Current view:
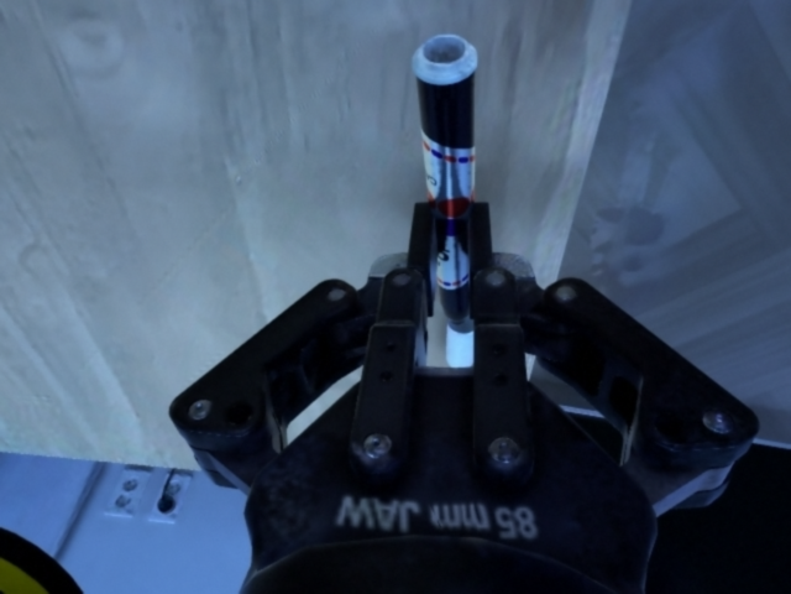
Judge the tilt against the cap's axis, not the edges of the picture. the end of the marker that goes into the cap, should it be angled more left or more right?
left

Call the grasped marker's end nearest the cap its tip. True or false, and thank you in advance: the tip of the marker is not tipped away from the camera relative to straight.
False

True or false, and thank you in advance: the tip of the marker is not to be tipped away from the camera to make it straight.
True

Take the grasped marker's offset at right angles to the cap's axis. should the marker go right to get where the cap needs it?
yes

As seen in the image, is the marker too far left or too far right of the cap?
Too far left

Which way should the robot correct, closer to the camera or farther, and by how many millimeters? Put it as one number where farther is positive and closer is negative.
+3 mm

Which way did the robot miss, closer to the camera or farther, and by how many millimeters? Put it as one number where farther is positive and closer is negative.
-3 mm

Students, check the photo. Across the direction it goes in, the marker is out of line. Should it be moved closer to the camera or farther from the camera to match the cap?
Farther
